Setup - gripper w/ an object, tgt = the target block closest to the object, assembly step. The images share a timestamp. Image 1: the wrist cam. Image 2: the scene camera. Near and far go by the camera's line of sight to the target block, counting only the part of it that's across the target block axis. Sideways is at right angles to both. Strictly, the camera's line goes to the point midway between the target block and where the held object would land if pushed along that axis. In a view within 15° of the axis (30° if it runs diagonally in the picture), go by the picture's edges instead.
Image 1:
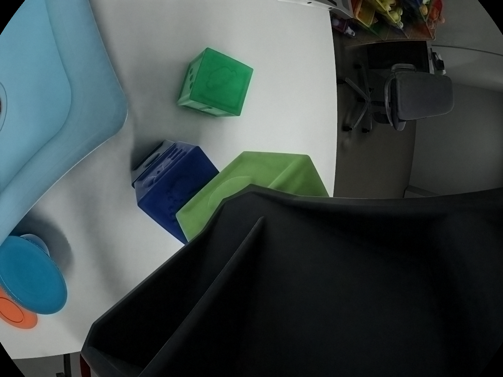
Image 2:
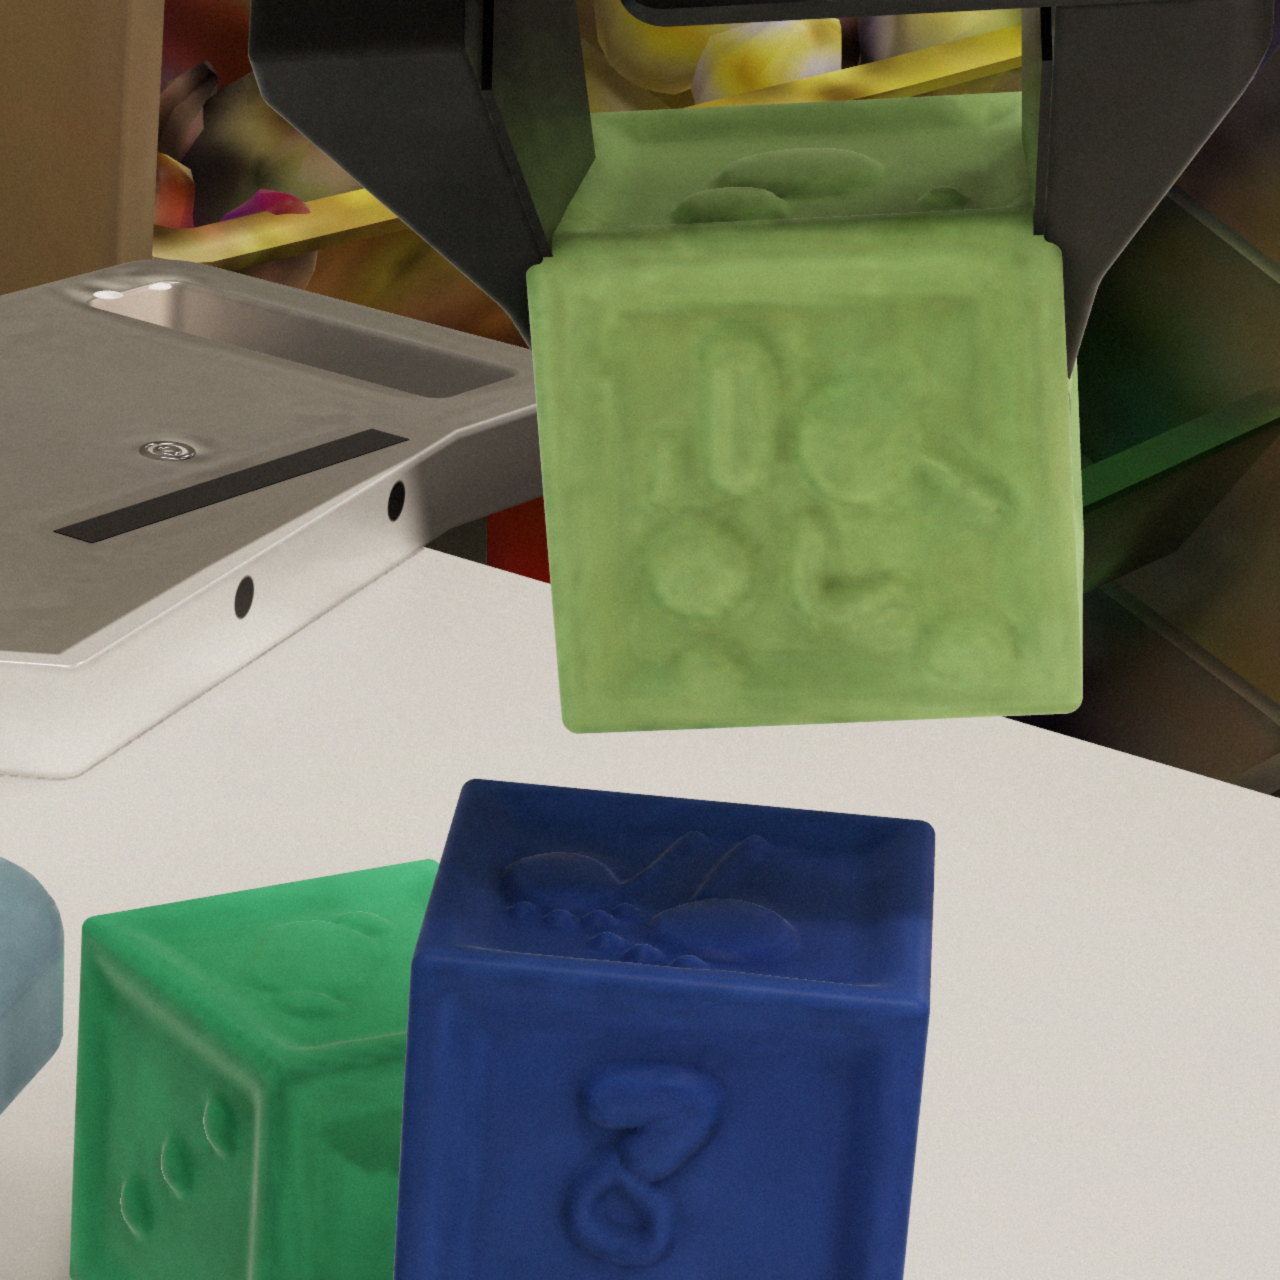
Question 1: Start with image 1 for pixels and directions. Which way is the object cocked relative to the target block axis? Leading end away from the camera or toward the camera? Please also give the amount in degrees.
away, 8°
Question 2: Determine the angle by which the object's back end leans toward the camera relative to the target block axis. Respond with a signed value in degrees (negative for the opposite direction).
8
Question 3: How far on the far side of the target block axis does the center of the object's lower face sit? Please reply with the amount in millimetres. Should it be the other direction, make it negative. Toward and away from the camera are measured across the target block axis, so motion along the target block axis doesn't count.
15.0
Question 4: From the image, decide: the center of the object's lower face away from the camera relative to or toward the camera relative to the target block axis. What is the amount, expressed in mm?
away, 15.0 mm
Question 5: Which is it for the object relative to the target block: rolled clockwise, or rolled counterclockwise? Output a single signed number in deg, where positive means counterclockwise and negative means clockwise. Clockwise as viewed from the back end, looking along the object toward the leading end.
-1
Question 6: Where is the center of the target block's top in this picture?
(193, 202)
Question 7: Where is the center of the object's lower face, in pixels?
(237, 212)
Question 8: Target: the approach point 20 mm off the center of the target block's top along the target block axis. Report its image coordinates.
(204, 213)
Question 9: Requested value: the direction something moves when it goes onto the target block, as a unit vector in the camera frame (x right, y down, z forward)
[-0.57, -0.27, 0.78]
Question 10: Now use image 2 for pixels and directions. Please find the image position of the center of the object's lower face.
(834, 640)
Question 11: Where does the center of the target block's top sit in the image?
(685, 883)
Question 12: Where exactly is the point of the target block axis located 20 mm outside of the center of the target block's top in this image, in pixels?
(699, 708)
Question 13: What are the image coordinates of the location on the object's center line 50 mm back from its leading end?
(807, 192)
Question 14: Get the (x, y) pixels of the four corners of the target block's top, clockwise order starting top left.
(461, 773), (935, 816), (932, 1004), (410, 956)
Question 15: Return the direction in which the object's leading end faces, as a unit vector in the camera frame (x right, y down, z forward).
[0.07, 0.94, 0.33]
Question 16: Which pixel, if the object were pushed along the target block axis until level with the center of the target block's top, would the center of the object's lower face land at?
(815, 846)
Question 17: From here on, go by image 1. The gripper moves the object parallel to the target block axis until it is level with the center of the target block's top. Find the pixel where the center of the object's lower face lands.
(220, 200)
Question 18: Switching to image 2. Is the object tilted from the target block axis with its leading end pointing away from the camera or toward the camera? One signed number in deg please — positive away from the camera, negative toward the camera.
1
